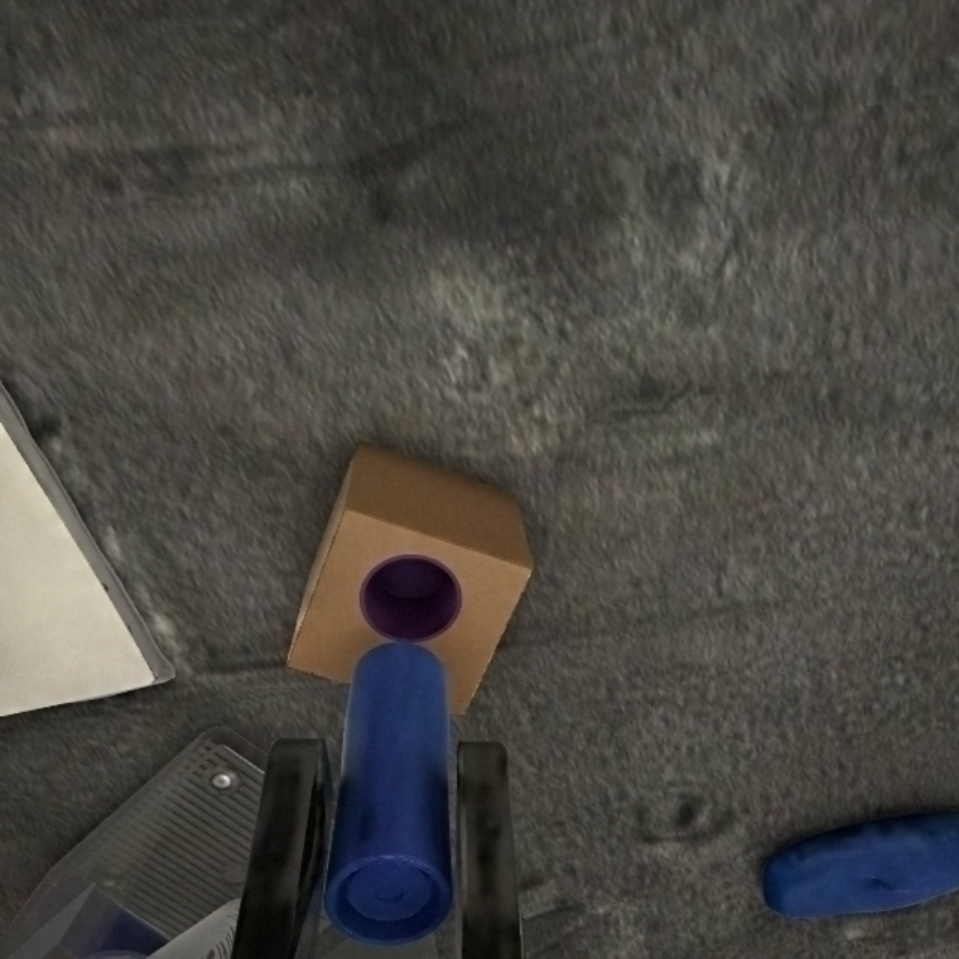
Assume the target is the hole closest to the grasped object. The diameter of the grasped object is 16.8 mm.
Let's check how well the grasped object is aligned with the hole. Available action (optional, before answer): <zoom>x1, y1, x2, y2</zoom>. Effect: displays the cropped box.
<zoom>150, 399, 710, 959</zoom>
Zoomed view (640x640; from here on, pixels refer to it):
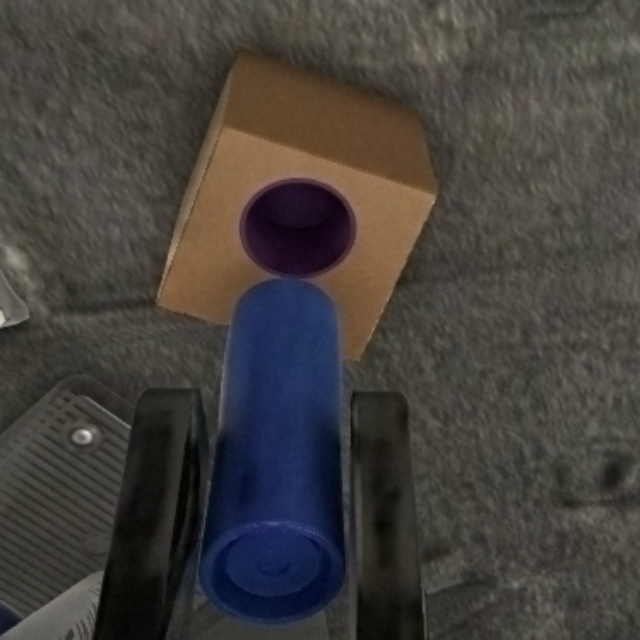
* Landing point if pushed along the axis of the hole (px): x=288, y=226
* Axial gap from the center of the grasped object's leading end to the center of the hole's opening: 28.4 mm
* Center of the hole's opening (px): x=298, y=229
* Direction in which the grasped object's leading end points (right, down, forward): [-0.06, -0.39, 0.92]
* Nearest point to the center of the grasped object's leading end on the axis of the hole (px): x=295, y=326
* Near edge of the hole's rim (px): x=299, y=182
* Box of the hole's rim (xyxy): [244, 182, 351, 274]
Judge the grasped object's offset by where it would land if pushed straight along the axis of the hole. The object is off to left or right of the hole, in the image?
Left
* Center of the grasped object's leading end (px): x=284, y=323
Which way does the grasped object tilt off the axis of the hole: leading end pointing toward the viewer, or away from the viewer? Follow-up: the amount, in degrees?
0°
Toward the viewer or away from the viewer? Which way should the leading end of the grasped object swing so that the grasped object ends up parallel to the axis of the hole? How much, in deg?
0°
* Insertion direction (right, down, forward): [-0.07, -0.39, 0.92]
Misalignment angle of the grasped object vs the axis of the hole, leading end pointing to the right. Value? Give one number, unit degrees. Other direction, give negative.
0
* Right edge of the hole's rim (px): x=351, y=230
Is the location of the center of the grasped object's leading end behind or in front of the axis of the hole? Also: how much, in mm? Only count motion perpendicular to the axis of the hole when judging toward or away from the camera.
0.6 mm in front
